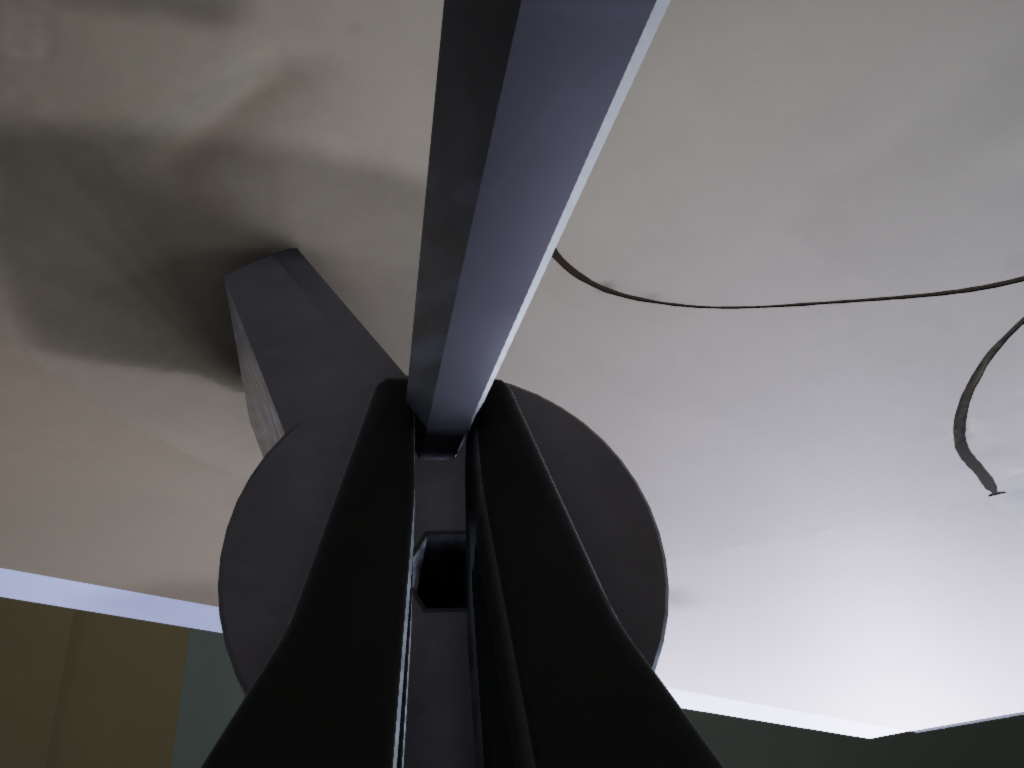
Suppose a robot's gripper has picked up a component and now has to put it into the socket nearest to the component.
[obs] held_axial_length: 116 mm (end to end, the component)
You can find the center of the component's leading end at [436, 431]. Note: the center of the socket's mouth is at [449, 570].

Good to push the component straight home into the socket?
No. Tilt the component's back end 16 degrees to the far side, pivoting on its leading end. Move the component 4.7 mm right and 5.3 mm to the near side. Then slide it straight in.
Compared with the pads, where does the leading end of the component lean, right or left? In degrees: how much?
left, 1 degree
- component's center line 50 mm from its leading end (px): [472, 302]
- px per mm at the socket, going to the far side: 7.7
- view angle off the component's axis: 9 degrees
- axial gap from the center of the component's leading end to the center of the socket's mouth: 27.8 mm
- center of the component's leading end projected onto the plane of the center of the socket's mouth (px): [421, 523]
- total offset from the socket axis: 7.1 mm
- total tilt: 16 degrees
